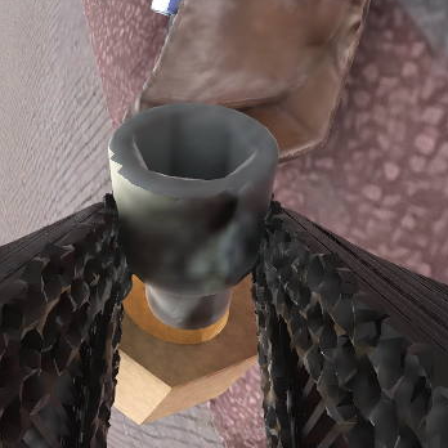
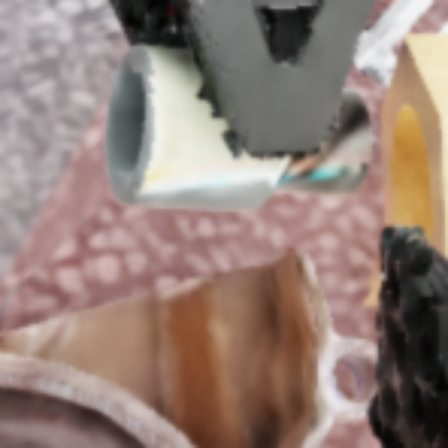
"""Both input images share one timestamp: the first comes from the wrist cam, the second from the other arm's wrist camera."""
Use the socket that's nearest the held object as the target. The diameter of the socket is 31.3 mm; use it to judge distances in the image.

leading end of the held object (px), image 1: (188, 295)
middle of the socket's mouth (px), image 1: (175, 294)
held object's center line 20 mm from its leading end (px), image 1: (190, 238)
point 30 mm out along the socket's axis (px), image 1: (219, 213)
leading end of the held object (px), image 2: (348, 142)
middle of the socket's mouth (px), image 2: (410, 192)
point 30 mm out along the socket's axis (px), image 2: (245, 192)
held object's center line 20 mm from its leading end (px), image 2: (248, 133)
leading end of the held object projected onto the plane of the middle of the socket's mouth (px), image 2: (408, 141)
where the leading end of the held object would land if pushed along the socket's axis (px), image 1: (173, 320)
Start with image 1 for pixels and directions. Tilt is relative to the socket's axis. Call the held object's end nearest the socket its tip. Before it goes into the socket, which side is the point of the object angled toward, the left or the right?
It's angled toward the right.
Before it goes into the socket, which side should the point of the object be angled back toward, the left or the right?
It should be angled back toward the left.
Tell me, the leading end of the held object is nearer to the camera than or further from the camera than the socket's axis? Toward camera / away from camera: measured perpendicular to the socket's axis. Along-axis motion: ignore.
nearer
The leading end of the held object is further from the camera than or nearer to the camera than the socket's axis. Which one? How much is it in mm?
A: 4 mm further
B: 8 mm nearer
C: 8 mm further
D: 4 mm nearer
B
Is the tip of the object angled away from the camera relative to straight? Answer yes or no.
yes
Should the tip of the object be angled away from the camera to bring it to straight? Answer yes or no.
no
